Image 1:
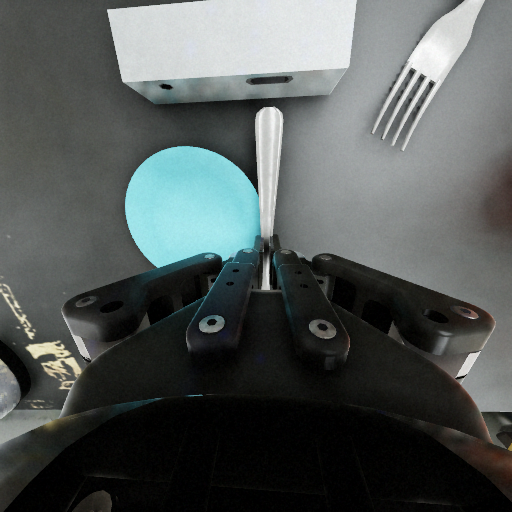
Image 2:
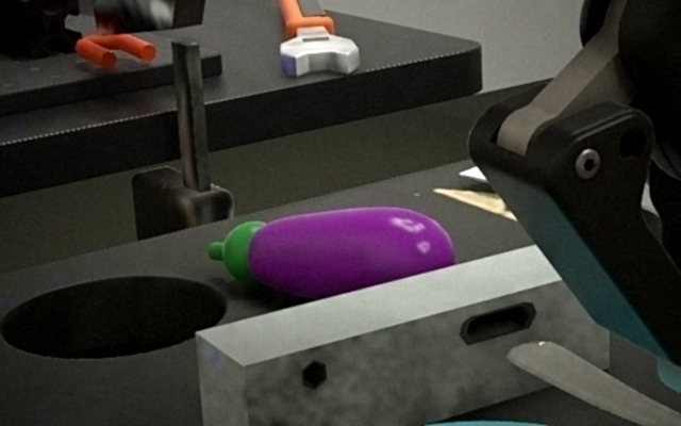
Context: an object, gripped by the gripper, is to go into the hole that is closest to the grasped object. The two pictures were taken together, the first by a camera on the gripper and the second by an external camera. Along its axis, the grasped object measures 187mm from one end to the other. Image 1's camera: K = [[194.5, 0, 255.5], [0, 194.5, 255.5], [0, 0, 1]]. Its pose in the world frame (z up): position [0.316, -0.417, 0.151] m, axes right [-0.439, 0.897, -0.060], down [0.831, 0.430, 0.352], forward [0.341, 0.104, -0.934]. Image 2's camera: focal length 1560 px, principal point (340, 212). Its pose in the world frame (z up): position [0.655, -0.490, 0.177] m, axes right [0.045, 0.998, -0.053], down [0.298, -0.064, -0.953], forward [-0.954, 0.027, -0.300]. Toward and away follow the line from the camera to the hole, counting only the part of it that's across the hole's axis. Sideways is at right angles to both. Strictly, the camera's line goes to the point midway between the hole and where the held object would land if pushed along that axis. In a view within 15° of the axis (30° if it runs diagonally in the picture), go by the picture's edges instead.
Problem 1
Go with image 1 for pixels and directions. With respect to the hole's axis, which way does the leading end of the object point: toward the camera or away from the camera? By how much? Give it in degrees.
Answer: toward, 1.4°
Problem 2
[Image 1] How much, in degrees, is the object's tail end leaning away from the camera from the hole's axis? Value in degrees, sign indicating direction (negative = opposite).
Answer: 1.4
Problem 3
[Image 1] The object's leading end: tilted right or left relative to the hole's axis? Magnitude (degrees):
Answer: right, 1.3°
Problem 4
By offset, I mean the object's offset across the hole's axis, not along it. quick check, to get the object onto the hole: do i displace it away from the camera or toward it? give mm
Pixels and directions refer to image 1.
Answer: toward the camera, 3.3 mm
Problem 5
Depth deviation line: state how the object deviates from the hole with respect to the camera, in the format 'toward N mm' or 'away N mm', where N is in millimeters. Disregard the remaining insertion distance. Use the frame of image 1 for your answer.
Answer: away 3.3 mm
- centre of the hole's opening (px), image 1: (269, 80)
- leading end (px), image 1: (269, 107)
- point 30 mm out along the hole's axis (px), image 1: (269, 145)
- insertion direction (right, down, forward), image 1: [-0.02, -0.94, -0.35]
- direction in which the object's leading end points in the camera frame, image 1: [0.00, -0.93, -0.38]
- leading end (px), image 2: (522, 346)
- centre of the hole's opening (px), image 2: (498, 323)
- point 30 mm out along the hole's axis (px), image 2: (568, 358)
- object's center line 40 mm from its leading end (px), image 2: (620, 402)
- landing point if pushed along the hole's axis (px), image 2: (498, 334)
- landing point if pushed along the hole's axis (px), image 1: (269, 83)
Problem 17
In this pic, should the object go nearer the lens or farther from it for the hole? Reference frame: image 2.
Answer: Nearer
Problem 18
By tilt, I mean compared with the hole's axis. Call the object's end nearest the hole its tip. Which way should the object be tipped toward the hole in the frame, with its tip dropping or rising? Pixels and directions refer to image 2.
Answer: dropping
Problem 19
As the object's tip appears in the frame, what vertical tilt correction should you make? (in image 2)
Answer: Tip tilted down
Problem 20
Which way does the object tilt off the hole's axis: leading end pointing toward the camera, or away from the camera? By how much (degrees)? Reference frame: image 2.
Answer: away, 0.2°
